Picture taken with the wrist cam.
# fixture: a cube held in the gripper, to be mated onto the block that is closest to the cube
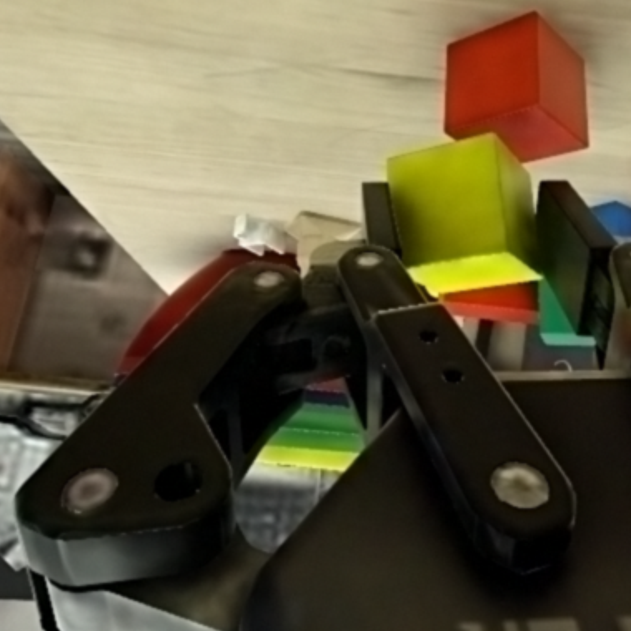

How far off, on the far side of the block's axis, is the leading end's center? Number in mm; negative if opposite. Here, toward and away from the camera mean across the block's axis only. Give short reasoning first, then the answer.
Leading end at (460, 165), block at (516, 141)
Gap along the axis ≈ 12.1 mm
Pushed straight on, it lands at (461, 123)
Its miss has a component of 17.6 px to the near side
Scale that way ≈ 1.63 px/mm
Offset = 17.6 / 1.63 = 10.8 mm
=> -10.8
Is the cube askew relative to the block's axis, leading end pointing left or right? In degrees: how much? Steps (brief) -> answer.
Leading end at (460, 165)
20 mm back along its center line: (466, 238)
If it were straight, that would be at (458, 238)
The difference has a component of 8.8 px right
At about 4.06 px/mm, that's 8.8 / 4.06 = 2.2 mm
Its tail end leans asin(2.2 / 20) = 6° that way, so its leading end points left
=> Left, 6°
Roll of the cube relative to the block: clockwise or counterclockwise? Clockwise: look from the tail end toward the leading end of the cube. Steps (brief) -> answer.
Across its leading end, its midline runs from (410, 176) to (513, 152)
Matched to the block, that would run from (416, 180) to (508, 148)
So it's rolled about 12° clockwise
=> Clockwise
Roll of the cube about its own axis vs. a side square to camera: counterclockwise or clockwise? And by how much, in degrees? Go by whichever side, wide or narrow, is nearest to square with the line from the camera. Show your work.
Across its leading end, its midline runs from (410, 176) to (513, 152)
Square to the camera, that would run from (405, 170) to (516, 160)
So it's rolled about 20° counterclockwise
=> Counterclockwise, 20°
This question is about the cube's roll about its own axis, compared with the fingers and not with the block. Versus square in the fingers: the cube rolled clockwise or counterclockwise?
Counterclockwise
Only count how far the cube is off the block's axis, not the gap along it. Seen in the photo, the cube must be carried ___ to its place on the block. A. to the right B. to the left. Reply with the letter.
A
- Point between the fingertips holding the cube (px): (460, 213)
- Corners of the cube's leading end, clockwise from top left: (384, 157), (493, 130), (530, 172), (432, 193)
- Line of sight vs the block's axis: 64°
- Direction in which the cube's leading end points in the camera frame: [-0.02, -0.92, 0.40]
